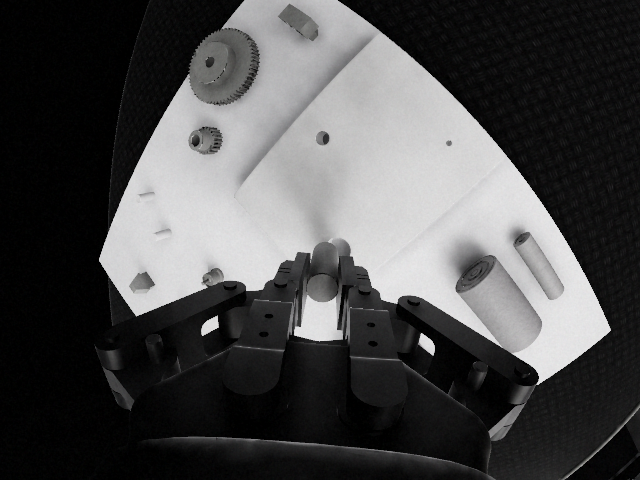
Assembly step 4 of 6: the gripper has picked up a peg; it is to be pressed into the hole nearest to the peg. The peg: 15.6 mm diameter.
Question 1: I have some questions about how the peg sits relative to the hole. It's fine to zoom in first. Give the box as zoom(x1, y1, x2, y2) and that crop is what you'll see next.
zoom(280, 190, 400, 310)
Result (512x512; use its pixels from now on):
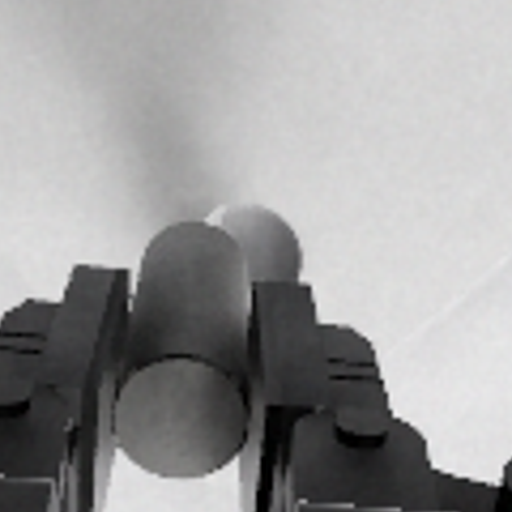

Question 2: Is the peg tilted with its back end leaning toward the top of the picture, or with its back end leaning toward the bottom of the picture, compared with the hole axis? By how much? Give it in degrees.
down, 2°

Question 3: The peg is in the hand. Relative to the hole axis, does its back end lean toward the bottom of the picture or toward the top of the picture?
down

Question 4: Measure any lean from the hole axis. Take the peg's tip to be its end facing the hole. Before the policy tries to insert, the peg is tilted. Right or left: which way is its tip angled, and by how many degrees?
Left, 16 degrees

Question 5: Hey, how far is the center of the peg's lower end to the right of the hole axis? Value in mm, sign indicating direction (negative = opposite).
-5

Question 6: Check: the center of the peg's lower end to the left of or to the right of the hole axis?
left

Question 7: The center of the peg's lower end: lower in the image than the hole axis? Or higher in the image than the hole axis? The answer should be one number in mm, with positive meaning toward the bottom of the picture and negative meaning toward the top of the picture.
0

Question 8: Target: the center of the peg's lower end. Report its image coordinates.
[193, 271]

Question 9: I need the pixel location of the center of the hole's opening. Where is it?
[247, 256]

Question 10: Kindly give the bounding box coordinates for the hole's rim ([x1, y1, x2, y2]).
[194, 203, 301, 309]

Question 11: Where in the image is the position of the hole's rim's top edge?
[248, 202]

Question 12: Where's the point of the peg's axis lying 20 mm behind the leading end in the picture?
[189, 322]

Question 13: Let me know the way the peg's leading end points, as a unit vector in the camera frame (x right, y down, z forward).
[0.05, -0.29, 0.96]

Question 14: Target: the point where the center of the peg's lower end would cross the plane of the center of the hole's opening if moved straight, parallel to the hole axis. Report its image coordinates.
[215, 250]

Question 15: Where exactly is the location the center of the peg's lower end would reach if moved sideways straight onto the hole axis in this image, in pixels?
[226, 278]
